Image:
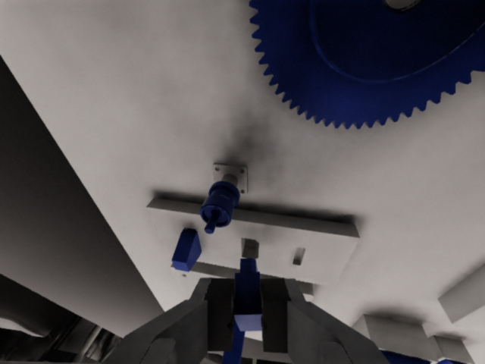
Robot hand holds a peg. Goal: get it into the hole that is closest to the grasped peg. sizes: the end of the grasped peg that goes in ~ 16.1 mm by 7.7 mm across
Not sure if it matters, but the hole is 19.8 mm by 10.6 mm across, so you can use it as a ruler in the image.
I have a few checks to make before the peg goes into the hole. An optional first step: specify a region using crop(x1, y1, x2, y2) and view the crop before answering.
crop(190, 210, 340, 360)
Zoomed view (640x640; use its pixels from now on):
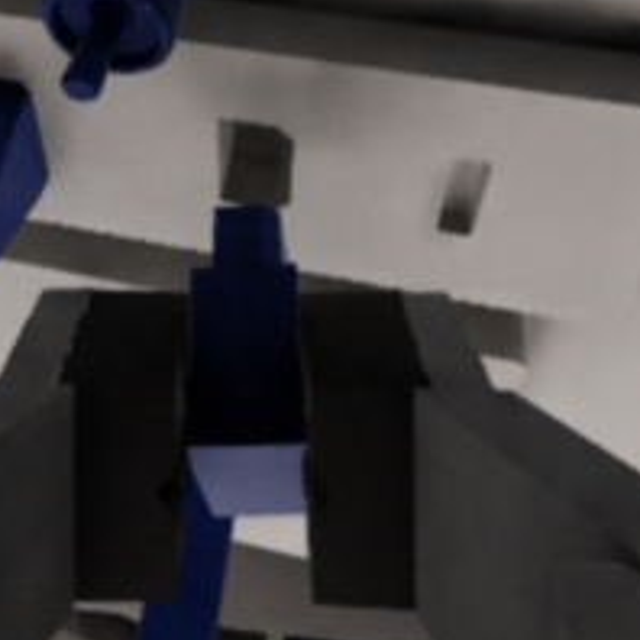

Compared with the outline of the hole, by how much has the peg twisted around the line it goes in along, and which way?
Anticlockwise, 8°.

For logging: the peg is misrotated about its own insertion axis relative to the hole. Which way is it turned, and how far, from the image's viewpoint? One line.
counterclockwise 8 degrees

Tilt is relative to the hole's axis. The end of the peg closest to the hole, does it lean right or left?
It leans left.

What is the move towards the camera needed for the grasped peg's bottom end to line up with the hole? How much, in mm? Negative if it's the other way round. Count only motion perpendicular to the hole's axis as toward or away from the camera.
-4.4

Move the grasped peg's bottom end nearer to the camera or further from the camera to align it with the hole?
further

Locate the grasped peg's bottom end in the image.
(254, 240)

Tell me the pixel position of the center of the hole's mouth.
(254, 168)

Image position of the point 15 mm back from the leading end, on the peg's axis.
(255, 370)

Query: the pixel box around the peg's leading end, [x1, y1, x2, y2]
[215, 204, 288, 273]

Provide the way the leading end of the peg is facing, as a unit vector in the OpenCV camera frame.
[0.02, -0.60, 0.80]

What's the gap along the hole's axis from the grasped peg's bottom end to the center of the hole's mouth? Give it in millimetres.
13.0 mm

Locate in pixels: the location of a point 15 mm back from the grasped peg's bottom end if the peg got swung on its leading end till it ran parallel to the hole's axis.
(231, 366)

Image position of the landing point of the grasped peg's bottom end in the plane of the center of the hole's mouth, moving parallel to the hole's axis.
(270, 152)
